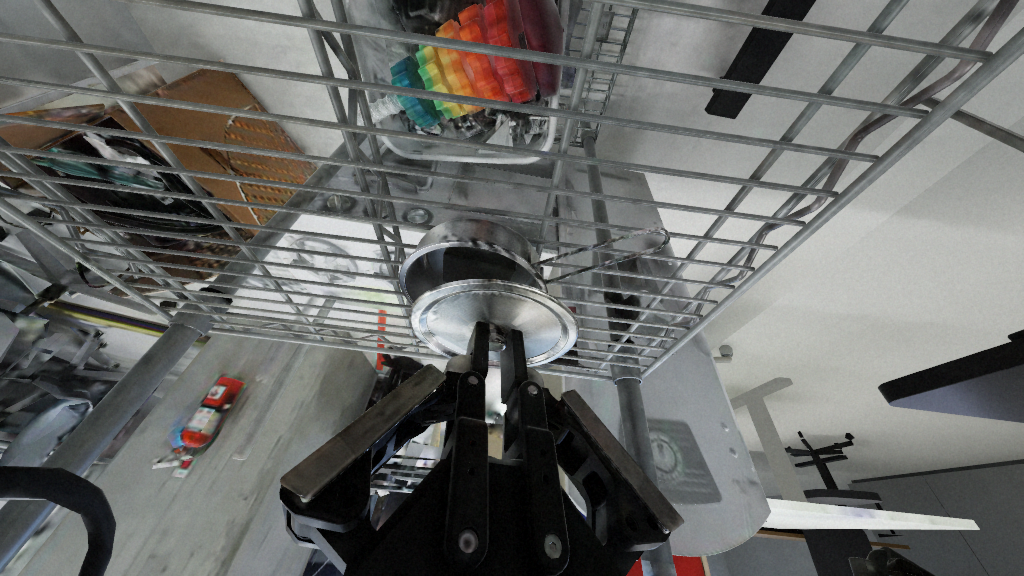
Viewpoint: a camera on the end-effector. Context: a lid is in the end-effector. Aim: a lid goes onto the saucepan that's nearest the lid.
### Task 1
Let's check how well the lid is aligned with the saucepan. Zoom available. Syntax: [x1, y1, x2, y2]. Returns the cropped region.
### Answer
[320, 160, 640, 480]
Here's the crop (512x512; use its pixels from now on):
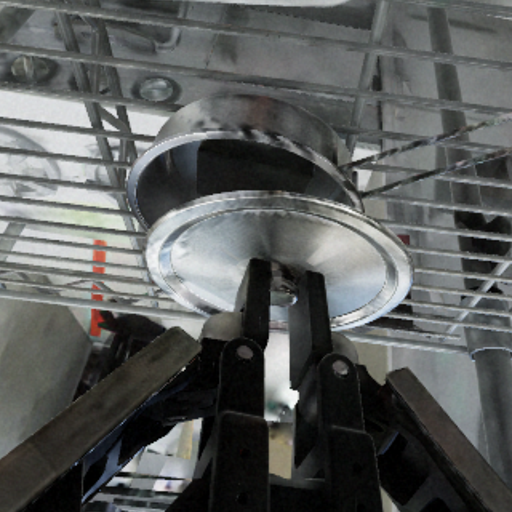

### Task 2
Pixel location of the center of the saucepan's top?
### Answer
(245, 219)

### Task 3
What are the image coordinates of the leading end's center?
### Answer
(278, 273)

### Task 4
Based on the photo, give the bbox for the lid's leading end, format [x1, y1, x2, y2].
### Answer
[143, 187, 413, 329]

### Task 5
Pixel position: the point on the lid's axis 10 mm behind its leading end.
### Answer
(276, 297)

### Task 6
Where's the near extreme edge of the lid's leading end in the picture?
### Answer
(299, 190)

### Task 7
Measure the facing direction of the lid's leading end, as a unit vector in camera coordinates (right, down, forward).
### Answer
[0.06, -0.78, 0.62]

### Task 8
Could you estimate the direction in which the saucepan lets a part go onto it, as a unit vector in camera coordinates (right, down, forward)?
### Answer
[0.08, -0.78, 0.63]

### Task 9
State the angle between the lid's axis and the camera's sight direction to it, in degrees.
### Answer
60°

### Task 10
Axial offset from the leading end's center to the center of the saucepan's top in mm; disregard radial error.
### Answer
27.0 mm

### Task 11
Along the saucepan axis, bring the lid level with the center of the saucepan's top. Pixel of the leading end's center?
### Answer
(286, 217)

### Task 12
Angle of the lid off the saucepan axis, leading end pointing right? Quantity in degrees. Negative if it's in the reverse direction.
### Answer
-1

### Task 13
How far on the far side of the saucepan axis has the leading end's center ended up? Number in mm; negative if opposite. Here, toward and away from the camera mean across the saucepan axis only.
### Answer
-6.3

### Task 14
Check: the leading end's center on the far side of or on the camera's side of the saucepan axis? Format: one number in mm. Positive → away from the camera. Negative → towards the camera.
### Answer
-6.3
